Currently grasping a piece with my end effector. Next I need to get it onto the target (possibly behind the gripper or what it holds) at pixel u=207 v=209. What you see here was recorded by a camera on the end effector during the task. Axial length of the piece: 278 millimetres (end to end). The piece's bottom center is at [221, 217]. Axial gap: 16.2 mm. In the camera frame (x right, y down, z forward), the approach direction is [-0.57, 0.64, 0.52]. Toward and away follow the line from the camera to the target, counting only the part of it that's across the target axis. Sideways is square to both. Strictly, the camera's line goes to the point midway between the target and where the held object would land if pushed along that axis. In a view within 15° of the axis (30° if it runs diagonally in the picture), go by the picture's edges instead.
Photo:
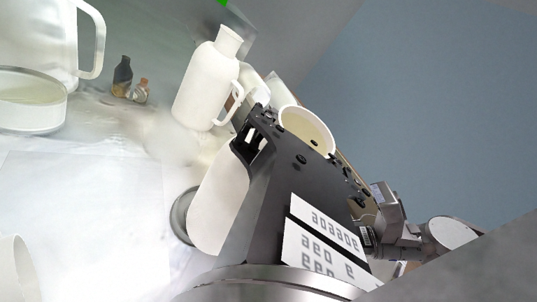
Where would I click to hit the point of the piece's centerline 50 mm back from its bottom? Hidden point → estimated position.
[229, 209]
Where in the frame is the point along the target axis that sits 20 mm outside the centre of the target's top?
[211, 205]
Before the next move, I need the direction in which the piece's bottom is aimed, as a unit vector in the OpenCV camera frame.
[-0.46, 0.55, 0.69]
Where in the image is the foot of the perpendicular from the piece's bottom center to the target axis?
[211, 206]
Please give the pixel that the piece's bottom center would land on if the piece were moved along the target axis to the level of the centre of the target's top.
[218, 221]
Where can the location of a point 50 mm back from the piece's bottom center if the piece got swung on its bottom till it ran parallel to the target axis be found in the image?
[233, 205]
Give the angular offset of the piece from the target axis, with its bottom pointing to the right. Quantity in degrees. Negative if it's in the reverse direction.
1
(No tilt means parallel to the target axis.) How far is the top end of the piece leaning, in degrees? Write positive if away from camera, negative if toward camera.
-13°
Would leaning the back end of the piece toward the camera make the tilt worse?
Yes
